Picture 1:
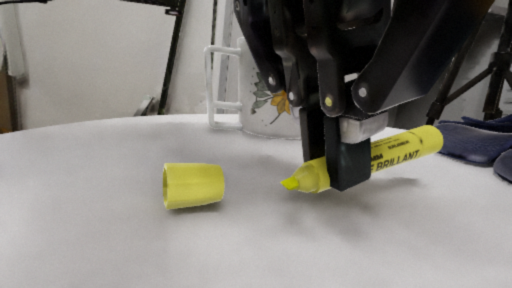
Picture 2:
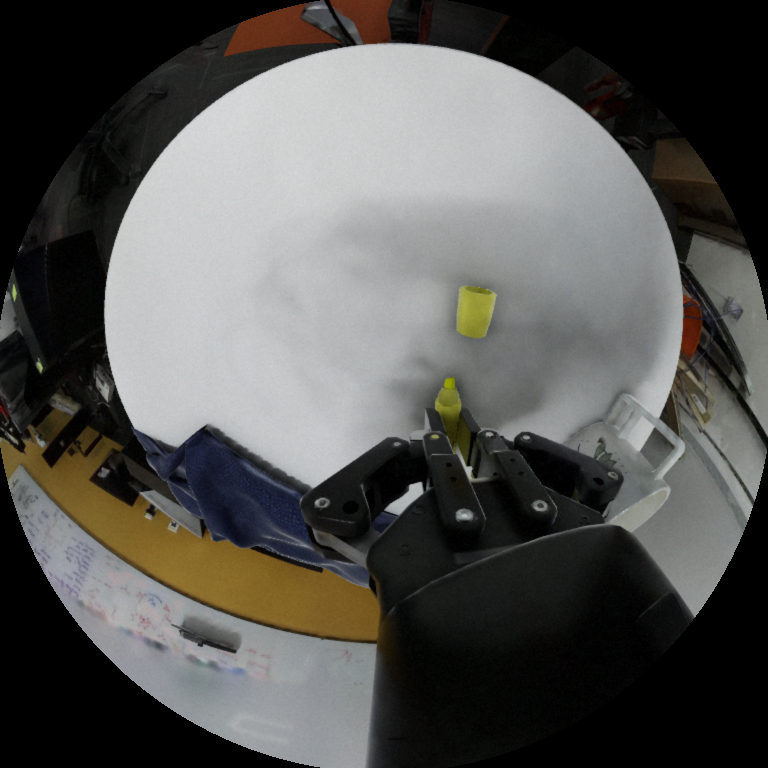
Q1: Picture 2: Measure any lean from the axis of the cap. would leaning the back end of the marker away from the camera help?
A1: yes
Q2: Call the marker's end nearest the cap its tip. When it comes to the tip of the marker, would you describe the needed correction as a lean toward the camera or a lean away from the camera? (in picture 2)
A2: Toward
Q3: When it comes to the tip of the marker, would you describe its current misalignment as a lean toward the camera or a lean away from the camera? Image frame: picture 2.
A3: Away
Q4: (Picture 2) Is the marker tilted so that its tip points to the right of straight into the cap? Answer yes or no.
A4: no
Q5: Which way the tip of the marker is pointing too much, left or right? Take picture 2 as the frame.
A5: It points too much to the left.
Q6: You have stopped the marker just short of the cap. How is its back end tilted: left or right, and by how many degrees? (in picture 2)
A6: Right, 7°
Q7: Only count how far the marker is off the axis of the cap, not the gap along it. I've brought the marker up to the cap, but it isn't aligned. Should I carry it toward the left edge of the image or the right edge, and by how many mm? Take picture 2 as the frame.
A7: The right edge, 6 mm
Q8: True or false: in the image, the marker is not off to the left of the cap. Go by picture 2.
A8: False
